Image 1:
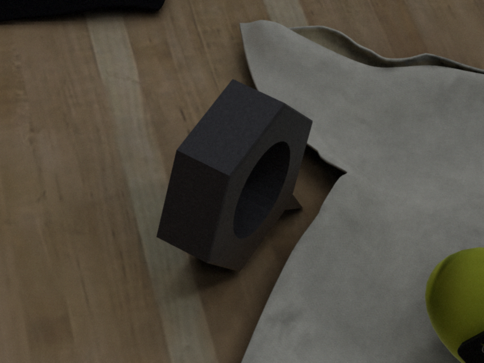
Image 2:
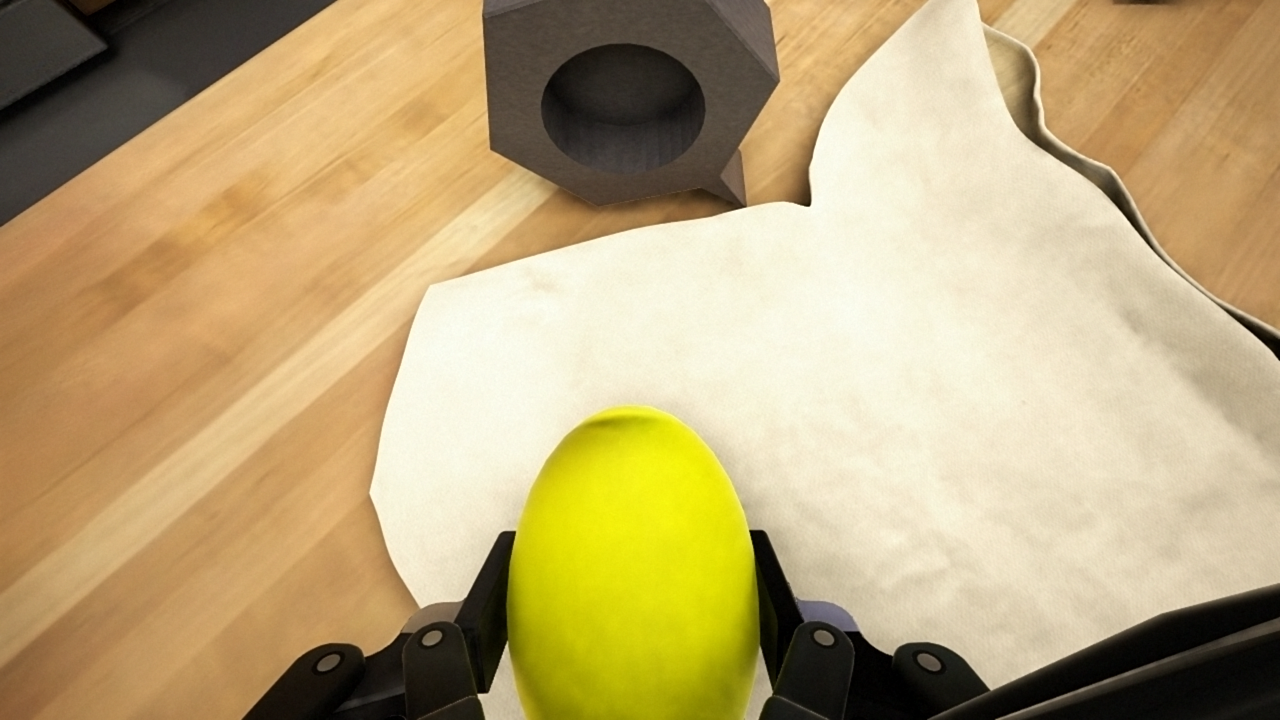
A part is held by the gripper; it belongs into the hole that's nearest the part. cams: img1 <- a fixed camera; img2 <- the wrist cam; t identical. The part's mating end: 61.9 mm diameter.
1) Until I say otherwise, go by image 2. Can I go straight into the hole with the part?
Not yet. Swing the part's back end 6° toward the viewer, pivoting on its leading end. Then slide it straight in.
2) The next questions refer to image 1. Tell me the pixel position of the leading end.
(431, 273)
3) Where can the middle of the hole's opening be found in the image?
(262, 190)
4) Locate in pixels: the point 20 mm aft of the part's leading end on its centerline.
(462, 290)
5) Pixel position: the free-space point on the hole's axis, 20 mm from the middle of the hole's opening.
(291, 204)
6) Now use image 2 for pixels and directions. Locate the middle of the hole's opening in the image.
(623, 119)
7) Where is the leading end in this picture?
(629, 404)
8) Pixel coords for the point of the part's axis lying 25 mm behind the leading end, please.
(631, 486)
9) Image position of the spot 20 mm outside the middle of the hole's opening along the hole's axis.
(624, 162)
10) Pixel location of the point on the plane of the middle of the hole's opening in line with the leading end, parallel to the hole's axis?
(623, 119)
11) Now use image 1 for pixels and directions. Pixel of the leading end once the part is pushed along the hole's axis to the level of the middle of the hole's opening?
(262, 190)
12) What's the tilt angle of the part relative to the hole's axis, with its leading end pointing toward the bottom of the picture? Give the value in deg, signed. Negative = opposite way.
-4
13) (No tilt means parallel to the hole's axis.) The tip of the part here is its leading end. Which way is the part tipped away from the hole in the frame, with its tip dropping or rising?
rising
